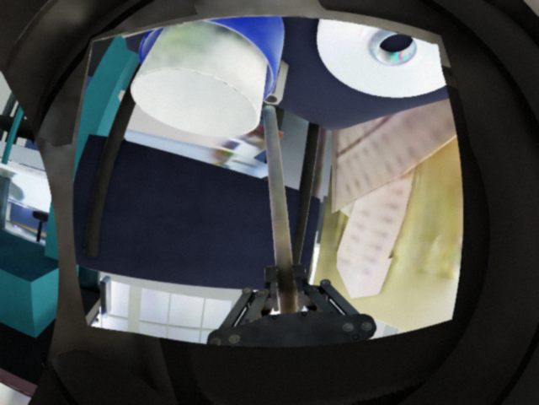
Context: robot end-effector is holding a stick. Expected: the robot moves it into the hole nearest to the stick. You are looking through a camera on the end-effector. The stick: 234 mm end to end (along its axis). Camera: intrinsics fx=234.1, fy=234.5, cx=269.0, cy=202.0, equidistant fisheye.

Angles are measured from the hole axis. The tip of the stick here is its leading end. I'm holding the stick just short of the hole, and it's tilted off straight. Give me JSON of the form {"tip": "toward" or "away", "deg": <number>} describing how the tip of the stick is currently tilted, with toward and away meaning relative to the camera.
{"tip": "away", "deg": 15.4}

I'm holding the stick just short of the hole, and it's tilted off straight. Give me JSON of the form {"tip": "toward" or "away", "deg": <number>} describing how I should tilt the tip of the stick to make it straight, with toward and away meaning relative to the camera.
{"tip": "toward", "deg": 15.4}

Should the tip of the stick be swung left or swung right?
It should be swung right.
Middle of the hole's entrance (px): (270, 99)
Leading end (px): (268, 109)
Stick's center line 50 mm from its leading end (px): (273, 149)
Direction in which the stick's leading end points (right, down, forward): [-0.08, -0.93, 0.35]
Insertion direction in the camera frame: [0.18, -0.98, 0.12]
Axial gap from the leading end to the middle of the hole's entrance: 12.7 mm
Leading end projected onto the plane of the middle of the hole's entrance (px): (270, 99)
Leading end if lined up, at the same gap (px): (268, 109)
